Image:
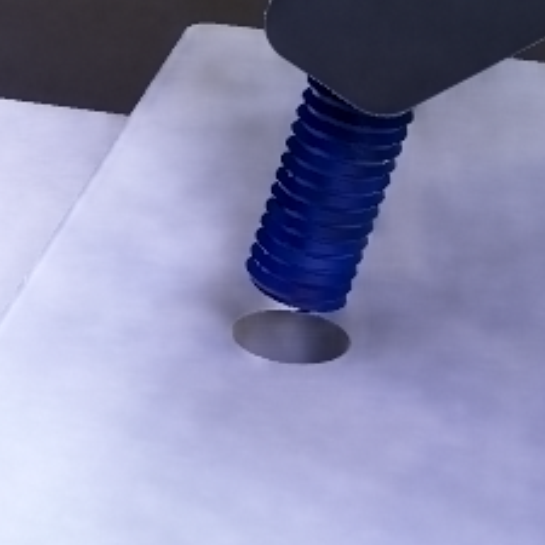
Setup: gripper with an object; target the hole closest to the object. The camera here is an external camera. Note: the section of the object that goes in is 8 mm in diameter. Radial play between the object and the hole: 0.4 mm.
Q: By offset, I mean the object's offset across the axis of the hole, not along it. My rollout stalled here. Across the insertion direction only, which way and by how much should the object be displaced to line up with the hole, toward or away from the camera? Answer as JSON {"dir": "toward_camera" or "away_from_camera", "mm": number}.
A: {"dir": "away_from_camera", "mm": 3}
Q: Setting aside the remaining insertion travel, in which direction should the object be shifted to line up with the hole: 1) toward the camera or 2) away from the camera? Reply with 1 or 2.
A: 2
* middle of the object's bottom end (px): [294, 285]
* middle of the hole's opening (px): [290, 335]
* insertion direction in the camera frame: [-0.01, 0.88, 0.47]
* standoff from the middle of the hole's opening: 6 mm
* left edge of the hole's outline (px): [232, 328]
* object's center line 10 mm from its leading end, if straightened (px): [309, 164]
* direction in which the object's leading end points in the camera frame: [-0.19, 0.84, 0.50]
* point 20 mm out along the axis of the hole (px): [320, 96]
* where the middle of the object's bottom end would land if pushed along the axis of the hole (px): [286, 351]
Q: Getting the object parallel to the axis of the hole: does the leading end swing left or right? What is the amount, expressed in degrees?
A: right, 11°
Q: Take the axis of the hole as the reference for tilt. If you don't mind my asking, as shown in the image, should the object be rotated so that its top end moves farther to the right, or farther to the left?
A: Its top end should move 11° farther to the left.
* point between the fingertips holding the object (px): [340, 55]
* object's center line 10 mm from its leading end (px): [335, 169]
